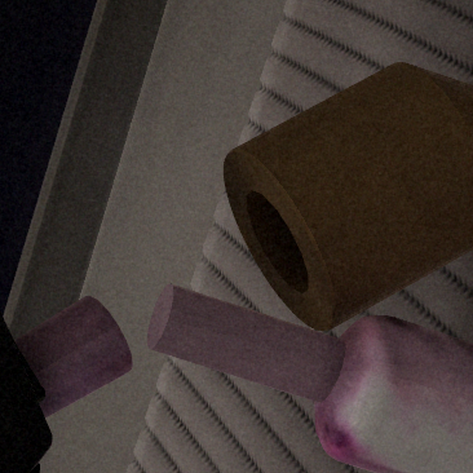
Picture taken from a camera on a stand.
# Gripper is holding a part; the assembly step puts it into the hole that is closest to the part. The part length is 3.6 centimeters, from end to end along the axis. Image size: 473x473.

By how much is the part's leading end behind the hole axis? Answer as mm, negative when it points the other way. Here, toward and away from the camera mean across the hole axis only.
4.2
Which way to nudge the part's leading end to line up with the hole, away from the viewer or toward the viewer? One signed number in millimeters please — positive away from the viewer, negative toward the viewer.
-4.2
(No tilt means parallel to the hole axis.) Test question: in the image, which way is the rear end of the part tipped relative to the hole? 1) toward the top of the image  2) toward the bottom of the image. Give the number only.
2
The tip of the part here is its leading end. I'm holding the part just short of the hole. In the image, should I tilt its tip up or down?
Down
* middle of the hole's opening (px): x=277, y=241
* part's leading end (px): x=111, y=331
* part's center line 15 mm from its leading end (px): x=39, y=373
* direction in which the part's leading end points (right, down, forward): [0.82, -0.48, 0.32]
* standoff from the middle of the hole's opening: 33.7 mm
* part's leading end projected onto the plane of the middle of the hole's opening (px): x=270, y=244
